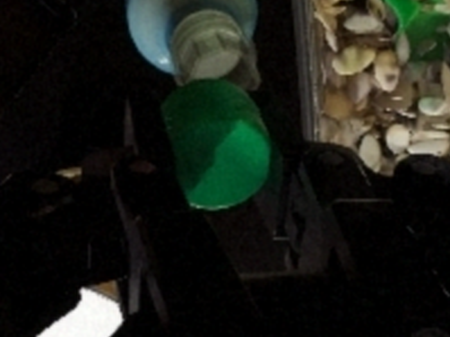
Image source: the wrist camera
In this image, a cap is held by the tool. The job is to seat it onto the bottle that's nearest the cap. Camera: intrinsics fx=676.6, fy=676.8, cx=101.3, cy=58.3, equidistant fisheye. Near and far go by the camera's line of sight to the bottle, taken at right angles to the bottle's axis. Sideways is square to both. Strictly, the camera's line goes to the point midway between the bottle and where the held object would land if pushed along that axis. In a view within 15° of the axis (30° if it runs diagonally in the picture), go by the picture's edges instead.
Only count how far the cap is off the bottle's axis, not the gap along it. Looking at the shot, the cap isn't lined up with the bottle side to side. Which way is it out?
Left
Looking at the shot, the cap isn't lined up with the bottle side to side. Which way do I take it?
Right
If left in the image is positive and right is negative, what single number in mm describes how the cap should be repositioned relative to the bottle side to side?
-8.2 mm
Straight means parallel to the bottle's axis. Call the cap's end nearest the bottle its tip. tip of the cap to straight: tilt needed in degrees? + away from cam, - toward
+5°
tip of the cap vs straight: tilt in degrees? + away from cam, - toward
-5°
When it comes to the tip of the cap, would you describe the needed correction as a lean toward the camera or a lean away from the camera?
Away
